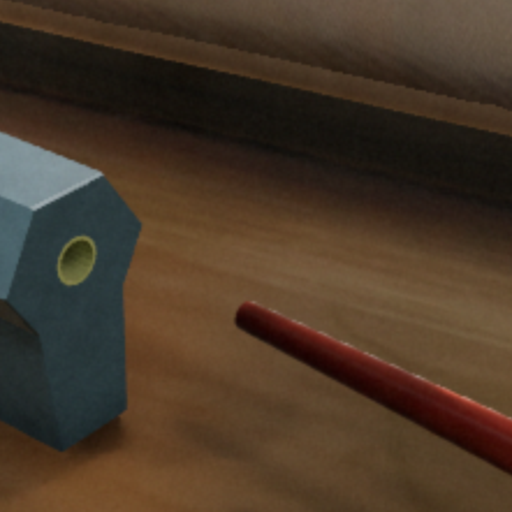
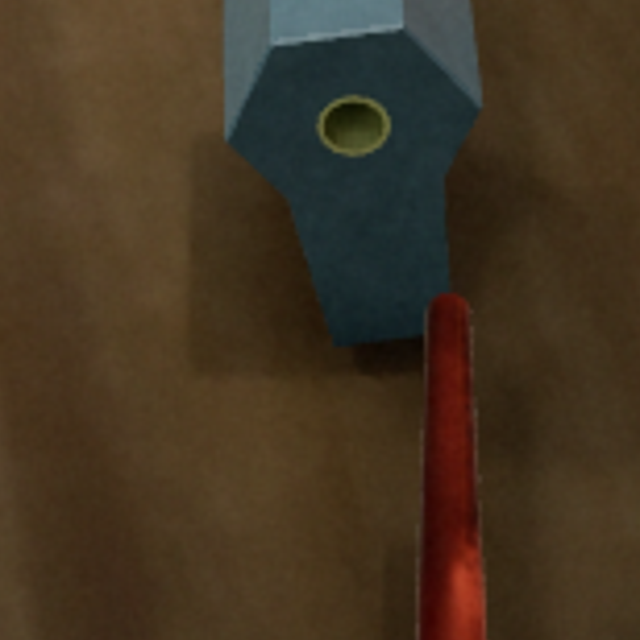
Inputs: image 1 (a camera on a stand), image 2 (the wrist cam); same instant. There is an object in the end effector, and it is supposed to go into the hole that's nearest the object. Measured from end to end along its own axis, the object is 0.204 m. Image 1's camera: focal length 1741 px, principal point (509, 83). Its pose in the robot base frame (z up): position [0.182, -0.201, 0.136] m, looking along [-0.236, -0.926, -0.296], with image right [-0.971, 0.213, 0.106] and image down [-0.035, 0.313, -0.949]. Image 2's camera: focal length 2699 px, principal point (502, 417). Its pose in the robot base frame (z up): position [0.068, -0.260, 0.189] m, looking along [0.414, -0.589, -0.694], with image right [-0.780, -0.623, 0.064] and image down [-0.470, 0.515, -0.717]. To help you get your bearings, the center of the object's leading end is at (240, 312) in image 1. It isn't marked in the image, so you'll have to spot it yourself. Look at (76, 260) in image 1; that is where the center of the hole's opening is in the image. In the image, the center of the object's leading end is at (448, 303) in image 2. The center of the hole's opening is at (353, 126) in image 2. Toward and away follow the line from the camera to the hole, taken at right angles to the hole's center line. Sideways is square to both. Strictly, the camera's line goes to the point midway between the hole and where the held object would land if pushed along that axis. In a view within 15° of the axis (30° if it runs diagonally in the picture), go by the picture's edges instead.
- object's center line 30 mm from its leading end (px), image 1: (434, 410)
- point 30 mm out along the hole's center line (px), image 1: (265, 343)
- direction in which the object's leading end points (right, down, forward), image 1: [-0.78, -0.28, 0.56]
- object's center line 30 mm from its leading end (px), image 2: (446, 586)
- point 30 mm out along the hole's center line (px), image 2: (369, 371)
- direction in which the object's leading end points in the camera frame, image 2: [-0.01, -0.70, 0.71]
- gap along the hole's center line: 20 mm
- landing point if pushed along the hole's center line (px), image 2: (432, 143)
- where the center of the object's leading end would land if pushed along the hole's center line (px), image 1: (117, 259)

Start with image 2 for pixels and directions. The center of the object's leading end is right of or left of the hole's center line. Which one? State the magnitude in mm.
right, 6 mm

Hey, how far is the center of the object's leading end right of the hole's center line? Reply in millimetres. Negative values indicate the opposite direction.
6

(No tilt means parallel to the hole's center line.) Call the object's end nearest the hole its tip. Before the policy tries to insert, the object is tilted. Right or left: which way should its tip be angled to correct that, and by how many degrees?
Left, 4 degrees

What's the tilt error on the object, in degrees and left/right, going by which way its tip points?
4° right

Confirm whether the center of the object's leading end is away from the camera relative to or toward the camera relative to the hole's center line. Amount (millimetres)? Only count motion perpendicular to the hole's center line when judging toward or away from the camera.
away, 3 mm

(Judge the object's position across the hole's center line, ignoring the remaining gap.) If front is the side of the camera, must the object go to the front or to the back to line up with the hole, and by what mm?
To the front, 3 mm.
